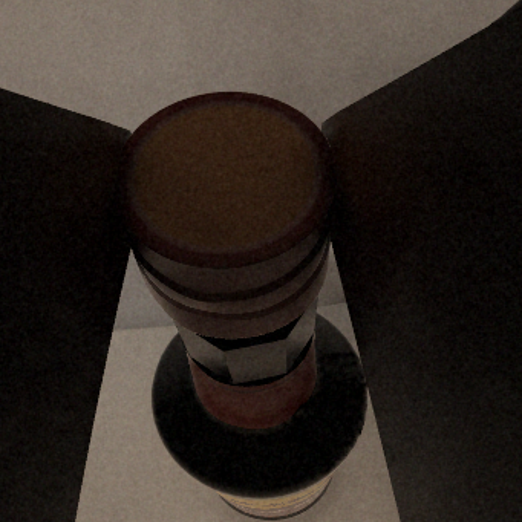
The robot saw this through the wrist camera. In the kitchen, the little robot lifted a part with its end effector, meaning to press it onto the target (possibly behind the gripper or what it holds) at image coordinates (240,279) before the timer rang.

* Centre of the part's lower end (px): [235, 257]
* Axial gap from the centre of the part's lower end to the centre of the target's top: 3.7 mm
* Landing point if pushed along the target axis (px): [236, 267]
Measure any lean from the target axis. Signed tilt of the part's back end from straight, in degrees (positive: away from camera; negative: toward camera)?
+3°
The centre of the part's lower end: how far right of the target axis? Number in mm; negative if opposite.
-0.3
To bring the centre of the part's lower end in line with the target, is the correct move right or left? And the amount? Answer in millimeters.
Right, 0.3 mm
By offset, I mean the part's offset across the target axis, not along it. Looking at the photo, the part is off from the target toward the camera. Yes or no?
No
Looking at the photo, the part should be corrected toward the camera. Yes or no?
Yes
